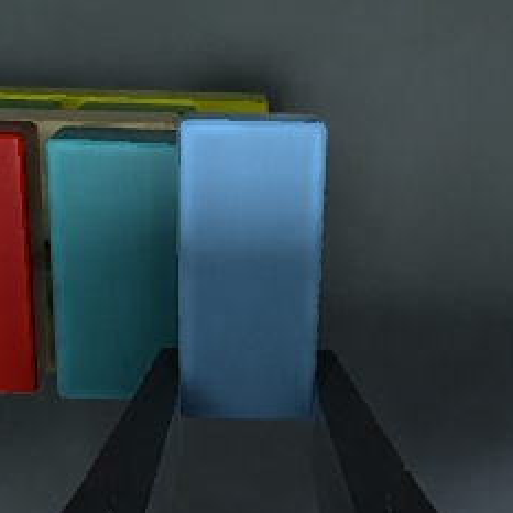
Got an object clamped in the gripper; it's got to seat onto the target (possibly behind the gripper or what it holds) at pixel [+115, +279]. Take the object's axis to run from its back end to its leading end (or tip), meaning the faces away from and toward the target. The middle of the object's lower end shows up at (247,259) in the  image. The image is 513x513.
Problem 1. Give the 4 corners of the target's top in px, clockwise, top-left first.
(42,137), (183,141), (179,404), (56,400)
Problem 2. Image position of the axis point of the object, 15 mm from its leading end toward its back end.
(249,278)
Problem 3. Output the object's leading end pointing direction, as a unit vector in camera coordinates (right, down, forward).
[0.00, -0.33, 0.94]
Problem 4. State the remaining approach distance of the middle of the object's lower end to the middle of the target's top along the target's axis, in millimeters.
2.9 mm
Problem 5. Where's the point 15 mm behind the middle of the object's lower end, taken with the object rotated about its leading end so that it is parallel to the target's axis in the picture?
(249,284)
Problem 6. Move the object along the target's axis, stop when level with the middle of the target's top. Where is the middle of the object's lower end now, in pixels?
(247,254)
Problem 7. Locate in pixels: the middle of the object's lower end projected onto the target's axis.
(113,284)
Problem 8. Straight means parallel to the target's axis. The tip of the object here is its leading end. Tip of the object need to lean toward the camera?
Yes
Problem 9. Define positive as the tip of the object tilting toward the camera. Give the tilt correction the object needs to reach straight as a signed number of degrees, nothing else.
4
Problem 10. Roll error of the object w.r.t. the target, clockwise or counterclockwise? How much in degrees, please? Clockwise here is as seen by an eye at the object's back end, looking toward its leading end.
counterclockwise, 1°
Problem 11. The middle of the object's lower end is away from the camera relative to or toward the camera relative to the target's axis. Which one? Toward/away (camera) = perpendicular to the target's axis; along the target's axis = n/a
toward
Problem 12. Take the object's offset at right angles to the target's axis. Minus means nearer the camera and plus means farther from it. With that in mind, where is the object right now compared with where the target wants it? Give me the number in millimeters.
-9.8 mm
